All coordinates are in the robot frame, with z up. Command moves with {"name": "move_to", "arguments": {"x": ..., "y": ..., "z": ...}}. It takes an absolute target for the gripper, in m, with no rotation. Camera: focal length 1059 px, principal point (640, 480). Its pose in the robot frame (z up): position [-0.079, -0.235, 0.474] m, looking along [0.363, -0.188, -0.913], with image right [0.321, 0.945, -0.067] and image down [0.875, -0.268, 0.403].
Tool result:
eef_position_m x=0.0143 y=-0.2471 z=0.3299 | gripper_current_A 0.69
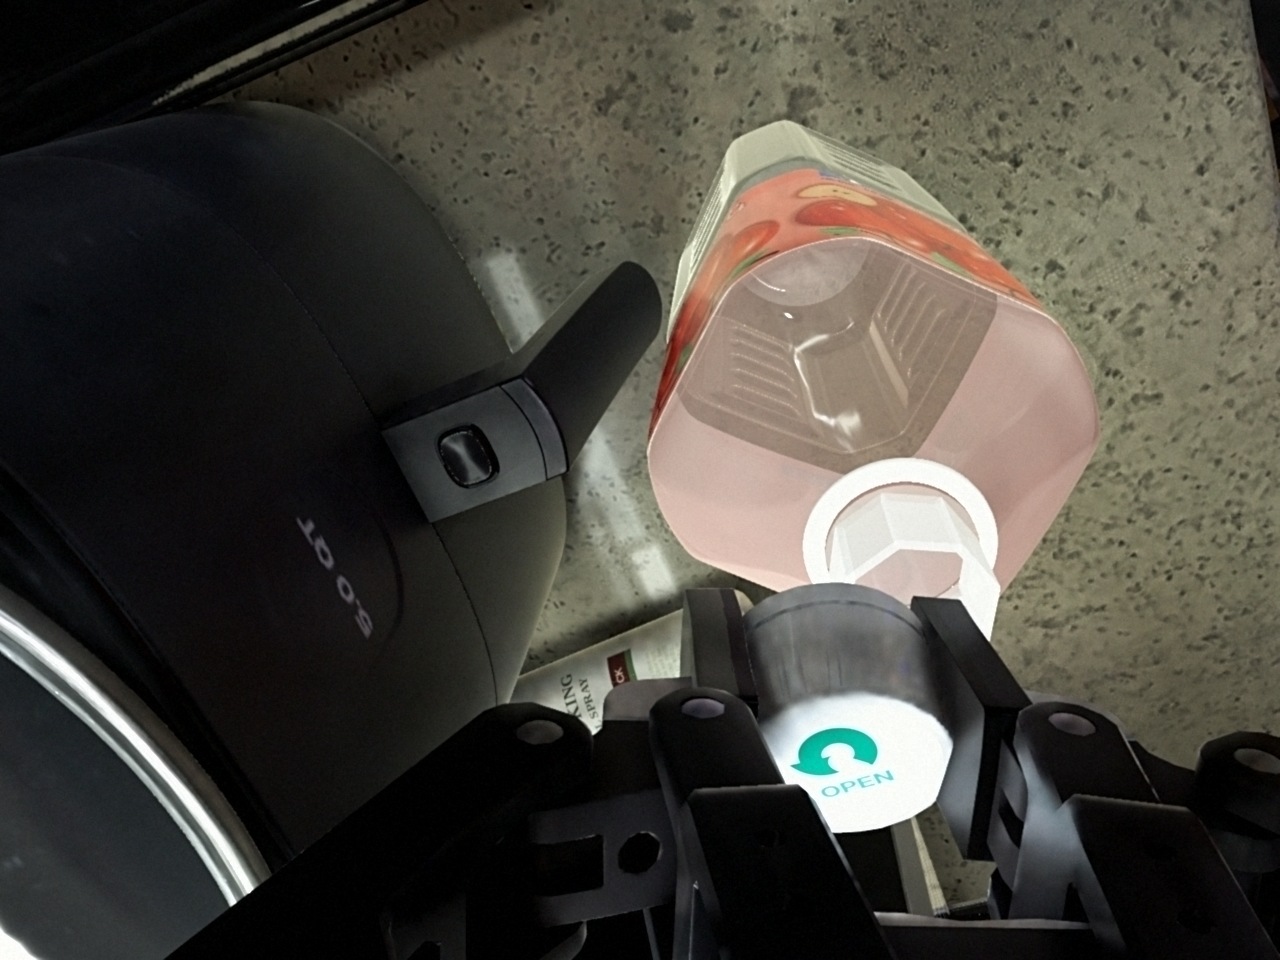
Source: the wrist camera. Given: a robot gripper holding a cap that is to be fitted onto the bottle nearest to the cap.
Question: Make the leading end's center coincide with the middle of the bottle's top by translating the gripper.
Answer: {"name": "move_to", "arguments": {"x": 0.0140, "y": -0.2315, "z": 0.3233}}

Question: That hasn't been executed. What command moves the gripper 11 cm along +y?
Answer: {"name": "move_to", "arguments": {"x": 0.0143, "y": -0.1371, "z": 0.3299}}
